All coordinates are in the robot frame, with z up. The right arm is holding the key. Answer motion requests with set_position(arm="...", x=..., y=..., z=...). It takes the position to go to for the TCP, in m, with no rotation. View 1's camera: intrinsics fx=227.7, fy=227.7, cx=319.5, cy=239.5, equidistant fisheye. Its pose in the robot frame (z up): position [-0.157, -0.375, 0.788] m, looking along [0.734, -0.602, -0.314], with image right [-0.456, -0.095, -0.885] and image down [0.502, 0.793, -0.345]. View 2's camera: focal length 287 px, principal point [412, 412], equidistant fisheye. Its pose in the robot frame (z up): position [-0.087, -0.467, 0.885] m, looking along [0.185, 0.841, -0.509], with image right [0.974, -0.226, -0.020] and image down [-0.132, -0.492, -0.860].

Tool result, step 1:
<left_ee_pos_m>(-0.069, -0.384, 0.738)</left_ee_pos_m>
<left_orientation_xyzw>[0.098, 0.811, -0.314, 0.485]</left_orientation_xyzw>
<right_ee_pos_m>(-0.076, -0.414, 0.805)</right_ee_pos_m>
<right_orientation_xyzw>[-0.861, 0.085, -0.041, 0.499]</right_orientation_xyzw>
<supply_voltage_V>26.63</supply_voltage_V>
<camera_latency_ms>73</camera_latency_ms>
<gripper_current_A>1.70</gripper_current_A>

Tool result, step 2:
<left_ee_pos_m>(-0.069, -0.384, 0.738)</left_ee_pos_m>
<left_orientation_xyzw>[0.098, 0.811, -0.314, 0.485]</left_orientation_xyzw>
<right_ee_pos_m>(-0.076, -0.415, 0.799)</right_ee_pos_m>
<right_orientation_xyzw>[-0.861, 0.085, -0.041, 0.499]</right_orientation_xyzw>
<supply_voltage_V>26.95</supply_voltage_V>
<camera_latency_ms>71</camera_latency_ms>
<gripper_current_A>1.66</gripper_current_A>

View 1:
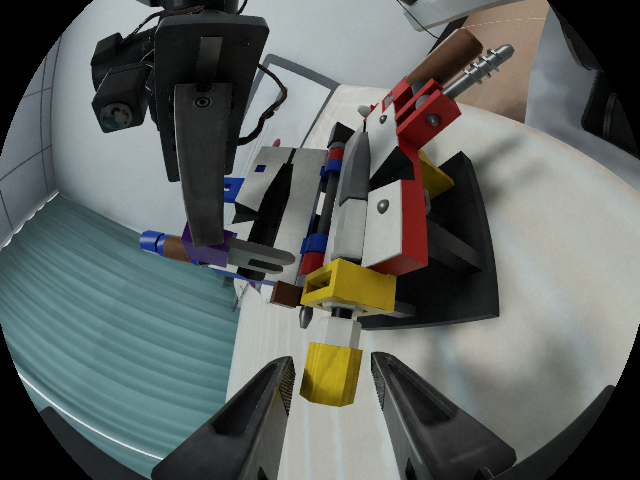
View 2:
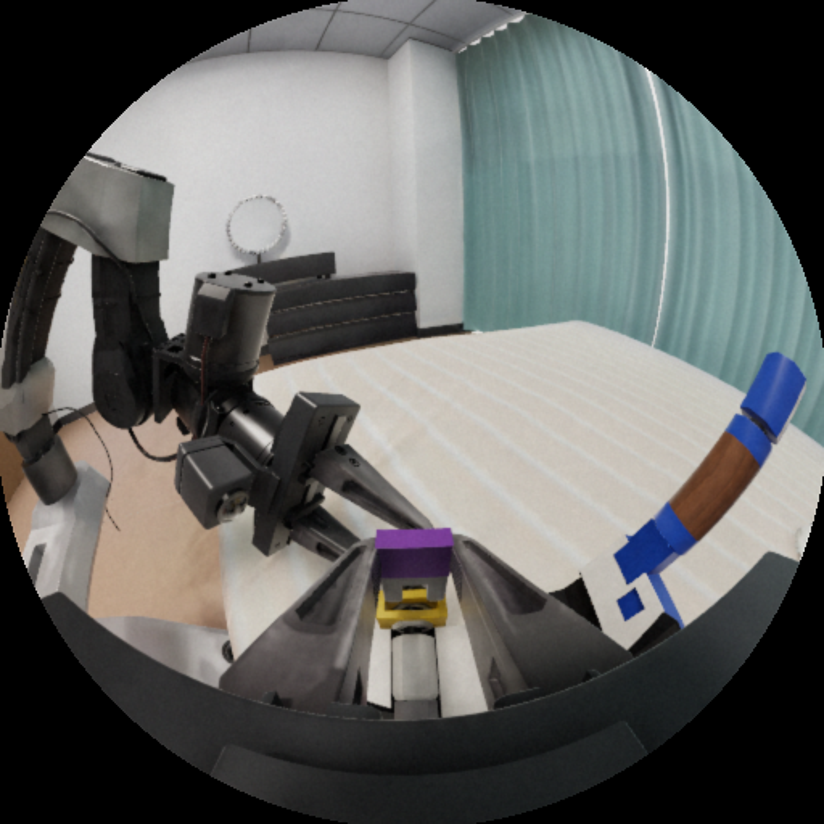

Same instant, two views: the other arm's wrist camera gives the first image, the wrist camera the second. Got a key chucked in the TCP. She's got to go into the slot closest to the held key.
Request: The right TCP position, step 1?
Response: (-0.076, -0.414, 0.805)

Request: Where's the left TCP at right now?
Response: (-0.069, -0.384, 0.738)

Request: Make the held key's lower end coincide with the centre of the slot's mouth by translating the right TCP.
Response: set_position(arm="right", x=-0.077, y=-0.411, z=0.785)
